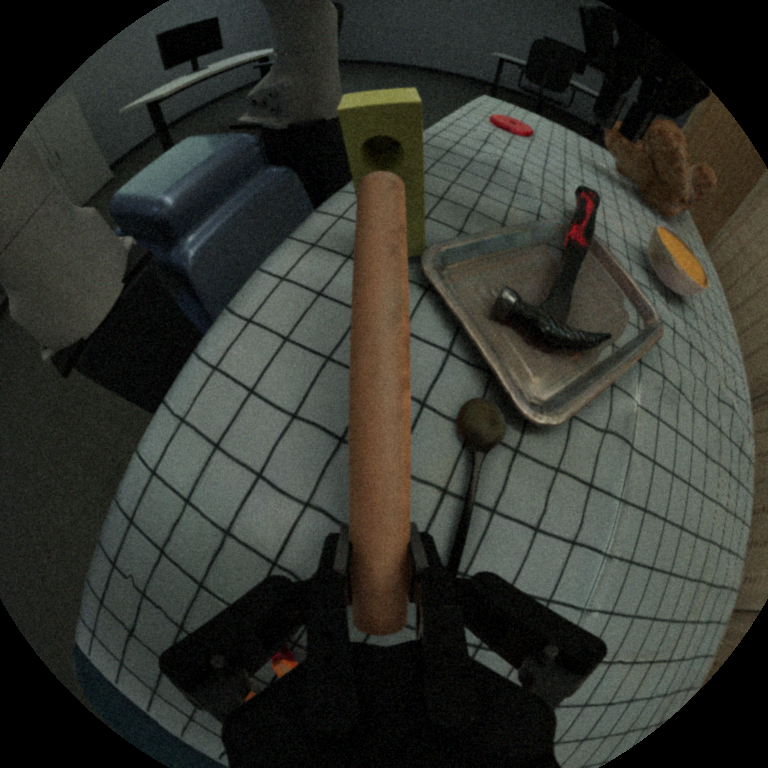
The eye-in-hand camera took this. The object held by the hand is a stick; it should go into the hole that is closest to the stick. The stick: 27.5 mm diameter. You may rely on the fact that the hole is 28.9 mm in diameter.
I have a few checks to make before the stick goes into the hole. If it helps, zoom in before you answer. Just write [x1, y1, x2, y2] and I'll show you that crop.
[230, 80, 510, 360]
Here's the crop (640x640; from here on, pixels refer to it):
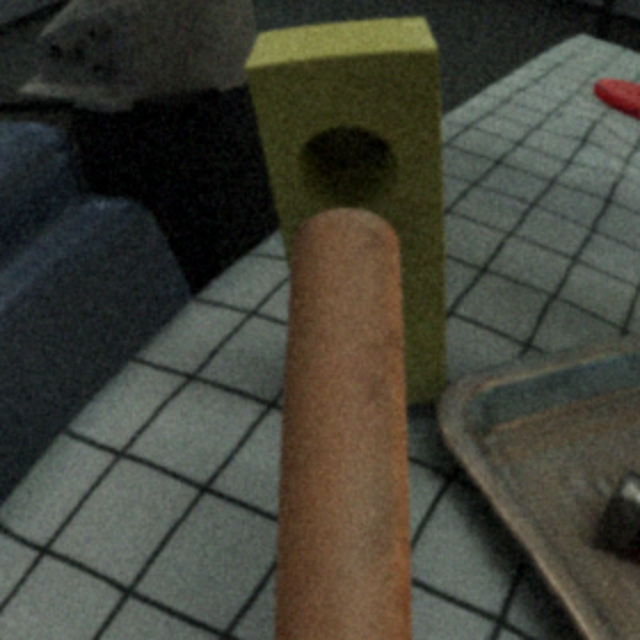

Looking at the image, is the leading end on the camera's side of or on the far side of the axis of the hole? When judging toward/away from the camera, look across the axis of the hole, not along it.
far side

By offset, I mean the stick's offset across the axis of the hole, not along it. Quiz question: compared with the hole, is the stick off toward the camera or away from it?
Away from it

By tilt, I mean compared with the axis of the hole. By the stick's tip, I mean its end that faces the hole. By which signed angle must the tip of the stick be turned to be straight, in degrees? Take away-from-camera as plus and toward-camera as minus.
+13°

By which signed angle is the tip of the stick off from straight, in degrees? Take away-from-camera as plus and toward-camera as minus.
-13°
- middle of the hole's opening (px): (346, 169)
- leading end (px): (345, 242)
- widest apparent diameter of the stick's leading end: 106 px
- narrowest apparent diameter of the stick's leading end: 71 px
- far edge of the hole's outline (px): (346, 210)
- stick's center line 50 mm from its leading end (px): (344, 393)
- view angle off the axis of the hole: 25 degrees
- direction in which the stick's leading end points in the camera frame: [0.00, -0.99, 0.15]
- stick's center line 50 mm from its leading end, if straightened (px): (345, 360)
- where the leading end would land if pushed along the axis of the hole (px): (346, 195)
